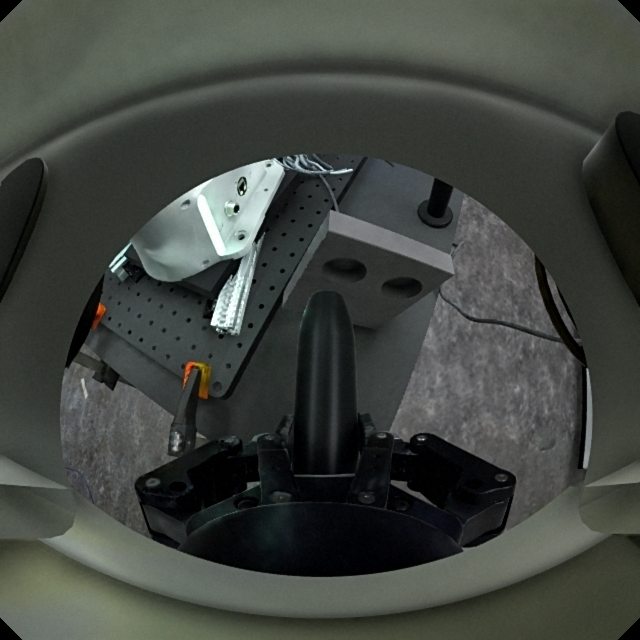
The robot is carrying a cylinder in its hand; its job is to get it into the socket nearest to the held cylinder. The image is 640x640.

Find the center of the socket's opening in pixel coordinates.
(344, 271)
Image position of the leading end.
(326, 298)
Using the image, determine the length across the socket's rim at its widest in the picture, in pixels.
46
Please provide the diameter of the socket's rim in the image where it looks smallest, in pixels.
26
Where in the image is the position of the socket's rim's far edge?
(342, 283)
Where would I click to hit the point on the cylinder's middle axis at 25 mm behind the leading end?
(326, 329)
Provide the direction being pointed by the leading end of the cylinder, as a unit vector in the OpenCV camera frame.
[0.01, -0.87, 0.49]
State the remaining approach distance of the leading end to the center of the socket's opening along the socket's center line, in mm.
25 mm
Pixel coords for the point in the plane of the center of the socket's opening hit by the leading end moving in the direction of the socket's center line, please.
(328, 270)
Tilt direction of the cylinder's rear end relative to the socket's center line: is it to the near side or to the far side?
near side
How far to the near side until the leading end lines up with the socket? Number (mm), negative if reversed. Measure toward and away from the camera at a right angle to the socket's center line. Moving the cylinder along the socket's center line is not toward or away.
-1
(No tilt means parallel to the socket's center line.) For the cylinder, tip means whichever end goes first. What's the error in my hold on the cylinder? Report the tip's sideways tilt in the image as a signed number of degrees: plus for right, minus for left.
-3°
